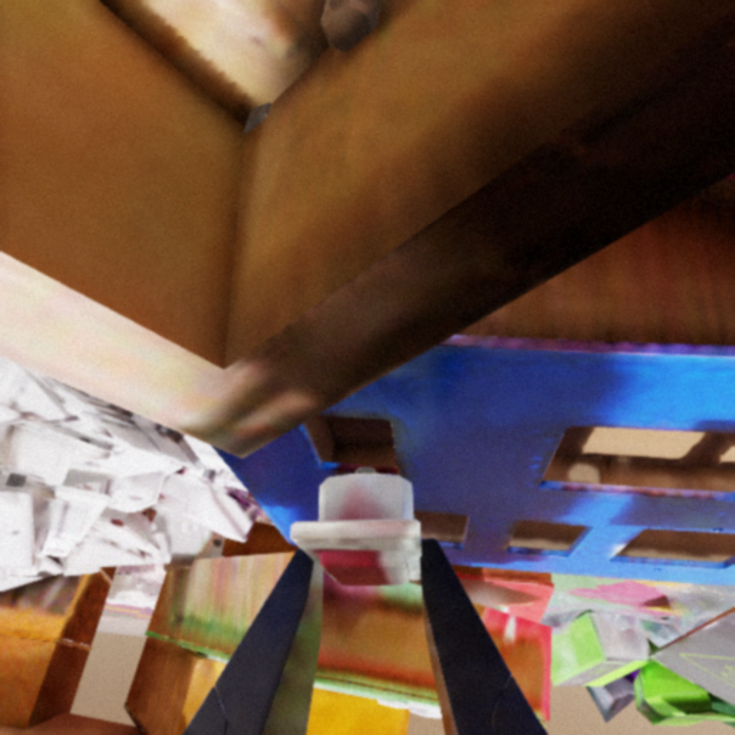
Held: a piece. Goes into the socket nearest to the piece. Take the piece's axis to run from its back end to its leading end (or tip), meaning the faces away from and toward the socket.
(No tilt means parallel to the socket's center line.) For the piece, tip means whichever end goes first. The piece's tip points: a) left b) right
a

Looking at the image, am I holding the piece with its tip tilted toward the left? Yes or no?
Yes

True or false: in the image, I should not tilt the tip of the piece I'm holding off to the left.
True

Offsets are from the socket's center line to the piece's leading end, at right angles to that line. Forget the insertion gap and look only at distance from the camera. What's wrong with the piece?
Too far from the camera.

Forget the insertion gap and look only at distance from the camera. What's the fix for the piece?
Move it toward the camera.

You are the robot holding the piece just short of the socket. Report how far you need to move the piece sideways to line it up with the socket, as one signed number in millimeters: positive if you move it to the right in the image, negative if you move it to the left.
-4.7 mm

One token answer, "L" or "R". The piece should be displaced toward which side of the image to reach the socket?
L

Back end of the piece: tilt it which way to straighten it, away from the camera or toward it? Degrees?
Toward the camera, 2°

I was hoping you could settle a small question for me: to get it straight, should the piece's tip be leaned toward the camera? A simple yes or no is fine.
No
